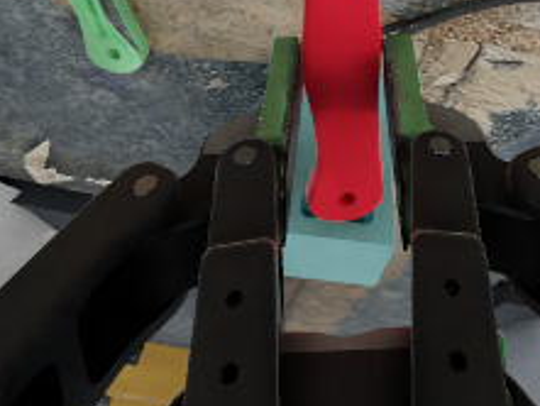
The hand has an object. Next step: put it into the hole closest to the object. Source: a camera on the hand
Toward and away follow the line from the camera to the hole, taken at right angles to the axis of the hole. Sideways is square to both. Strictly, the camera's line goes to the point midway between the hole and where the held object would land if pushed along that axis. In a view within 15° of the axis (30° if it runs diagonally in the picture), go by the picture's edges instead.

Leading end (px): [345, 211]
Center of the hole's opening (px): [337, 206]
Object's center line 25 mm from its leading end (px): [343, 167]
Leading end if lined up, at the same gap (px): [344, 188]
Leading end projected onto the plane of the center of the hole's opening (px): [338, 228]

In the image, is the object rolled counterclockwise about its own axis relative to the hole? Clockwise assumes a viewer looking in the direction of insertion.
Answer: Yes

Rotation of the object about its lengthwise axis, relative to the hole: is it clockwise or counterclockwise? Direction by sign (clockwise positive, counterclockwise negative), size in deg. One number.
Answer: -9

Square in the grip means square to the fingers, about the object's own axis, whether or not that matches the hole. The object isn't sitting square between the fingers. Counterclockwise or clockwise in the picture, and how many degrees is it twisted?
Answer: Counterclockwise, 7°

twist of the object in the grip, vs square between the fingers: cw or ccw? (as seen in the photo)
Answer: ccw

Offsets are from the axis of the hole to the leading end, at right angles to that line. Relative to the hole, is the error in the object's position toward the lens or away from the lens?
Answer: Toward the lens

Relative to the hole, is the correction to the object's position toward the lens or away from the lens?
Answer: Away from the lens

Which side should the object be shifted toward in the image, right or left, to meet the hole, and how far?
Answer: Left, 3.3 mm

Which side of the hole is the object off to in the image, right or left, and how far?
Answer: Right, 3.3 mm

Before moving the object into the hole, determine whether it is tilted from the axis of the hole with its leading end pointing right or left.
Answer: Right

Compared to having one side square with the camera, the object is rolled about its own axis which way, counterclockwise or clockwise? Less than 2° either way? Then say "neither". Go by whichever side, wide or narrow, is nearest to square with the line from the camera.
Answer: Counterclockwise
